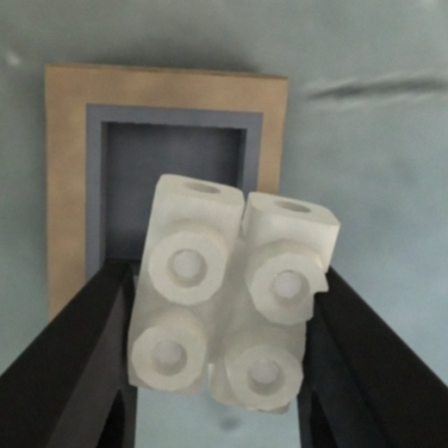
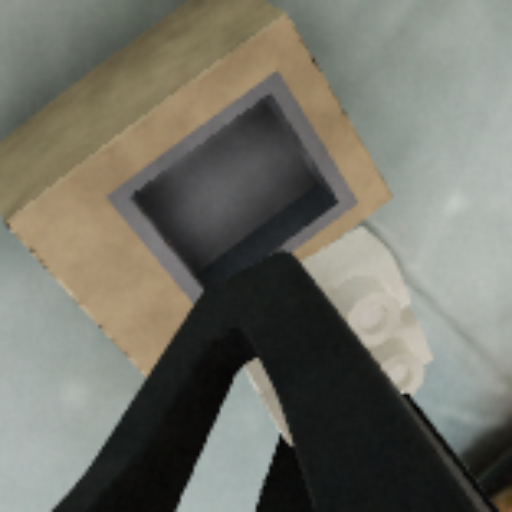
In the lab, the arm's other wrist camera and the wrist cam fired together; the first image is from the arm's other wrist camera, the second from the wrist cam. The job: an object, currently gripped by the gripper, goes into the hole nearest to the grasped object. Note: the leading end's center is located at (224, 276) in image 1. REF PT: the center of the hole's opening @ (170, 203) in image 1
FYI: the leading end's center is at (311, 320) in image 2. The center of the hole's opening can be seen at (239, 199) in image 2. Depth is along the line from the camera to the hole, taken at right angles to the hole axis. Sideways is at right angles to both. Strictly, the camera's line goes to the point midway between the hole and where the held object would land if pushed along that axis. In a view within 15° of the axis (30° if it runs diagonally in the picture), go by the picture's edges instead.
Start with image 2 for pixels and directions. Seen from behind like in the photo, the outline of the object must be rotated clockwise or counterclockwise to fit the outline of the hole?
counterclockwise
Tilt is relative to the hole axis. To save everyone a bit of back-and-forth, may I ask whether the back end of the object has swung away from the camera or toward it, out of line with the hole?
Toward
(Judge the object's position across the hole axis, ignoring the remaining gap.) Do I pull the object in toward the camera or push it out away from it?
Pull it in toward the camera, 7.3 mm.
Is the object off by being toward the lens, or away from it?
Away from the lens, 7.3 mm.
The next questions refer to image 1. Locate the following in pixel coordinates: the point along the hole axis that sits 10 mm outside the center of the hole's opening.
(169, 219)
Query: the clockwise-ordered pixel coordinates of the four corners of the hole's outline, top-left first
(101, 121), (247, 128), (235, 280), (99, 274)
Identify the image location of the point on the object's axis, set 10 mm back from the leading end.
(226, 307)
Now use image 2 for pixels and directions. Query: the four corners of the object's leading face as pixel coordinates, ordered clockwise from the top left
(210, 308), (358, 223), (401, 330), (267, 411)
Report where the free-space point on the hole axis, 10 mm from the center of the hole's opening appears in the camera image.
(261, 225)
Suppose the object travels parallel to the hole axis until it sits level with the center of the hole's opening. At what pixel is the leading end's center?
(248, 241)
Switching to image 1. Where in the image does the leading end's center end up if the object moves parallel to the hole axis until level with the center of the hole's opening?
(213, 221)
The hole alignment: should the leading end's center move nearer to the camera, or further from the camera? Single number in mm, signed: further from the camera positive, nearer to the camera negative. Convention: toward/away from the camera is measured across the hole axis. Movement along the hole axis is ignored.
-3.7
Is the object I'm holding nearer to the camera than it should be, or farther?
It's farther than it should be.
